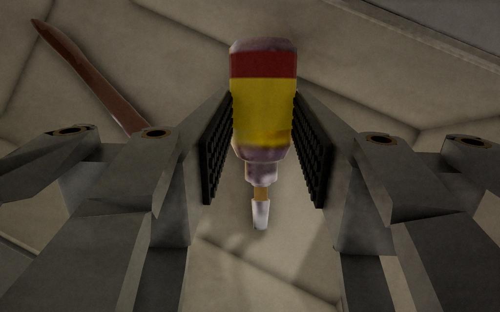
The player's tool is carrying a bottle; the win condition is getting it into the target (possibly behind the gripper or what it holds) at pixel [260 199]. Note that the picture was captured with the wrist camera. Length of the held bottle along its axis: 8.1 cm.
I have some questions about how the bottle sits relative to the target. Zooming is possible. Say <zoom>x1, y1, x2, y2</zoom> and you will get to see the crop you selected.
<zoom>220, 140, 320, 240</zoom>
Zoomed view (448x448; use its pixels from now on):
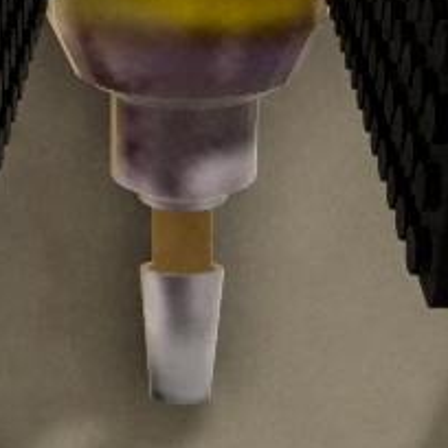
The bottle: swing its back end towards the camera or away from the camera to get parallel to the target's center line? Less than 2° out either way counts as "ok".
away
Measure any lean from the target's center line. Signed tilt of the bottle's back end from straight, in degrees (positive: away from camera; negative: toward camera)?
-14°
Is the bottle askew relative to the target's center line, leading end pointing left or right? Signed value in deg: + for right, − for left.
0
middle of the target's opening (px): (181, 267)
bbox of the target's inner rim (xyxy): [148, 261, 216, 274]
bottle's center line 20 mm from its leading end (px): (184, 107)
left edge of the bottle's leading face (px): (151, 260)
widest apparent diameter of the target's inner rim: 69 px
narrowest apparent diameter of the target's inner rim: 13 px
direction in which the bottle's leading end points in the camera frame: [-0.01, 0.97, 0.26]
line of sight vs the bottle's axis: 66°
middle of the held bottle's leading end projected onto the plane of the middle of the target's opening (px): (181, 274)
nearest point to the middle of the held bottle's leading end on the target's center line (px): (182, 255)
